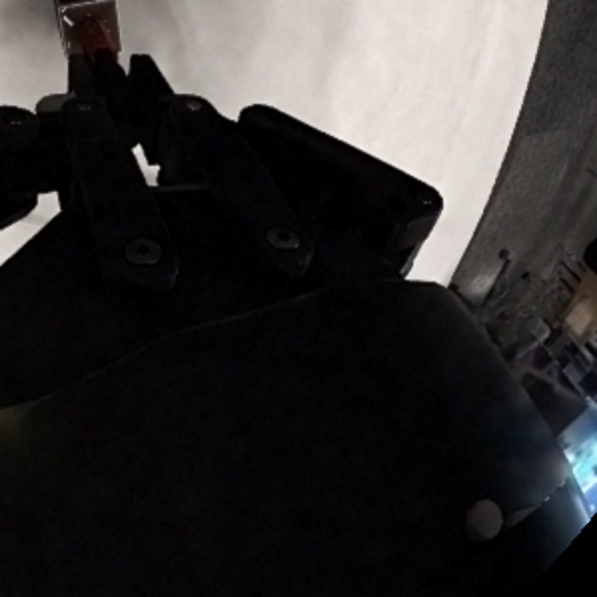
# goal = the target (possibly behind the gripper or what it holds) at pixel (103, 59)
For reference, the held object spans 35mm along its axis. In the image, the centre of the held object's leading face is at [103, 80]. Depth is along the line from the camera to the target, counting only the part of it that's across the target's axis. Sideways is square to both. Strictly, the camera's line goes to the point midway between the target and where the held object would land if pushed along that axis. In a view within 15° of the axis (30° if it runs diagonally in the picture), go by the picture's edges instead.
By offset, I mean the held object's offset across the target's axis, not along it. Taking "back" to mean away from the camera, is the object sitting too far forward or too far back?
too far back
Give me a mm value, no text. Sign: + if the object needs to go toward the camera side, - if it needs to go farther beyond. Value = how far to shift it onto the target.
2.9
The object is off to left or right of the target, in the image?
Left
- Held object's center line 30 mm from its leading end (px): [118, 122]
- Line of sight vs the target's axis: 23.6°
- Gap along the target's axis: 11.6 mm
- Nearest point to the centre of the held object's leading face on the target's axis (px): [108, 71]
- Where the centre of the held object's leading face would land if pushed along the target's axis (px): [99, 68]
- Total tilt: 0.8°
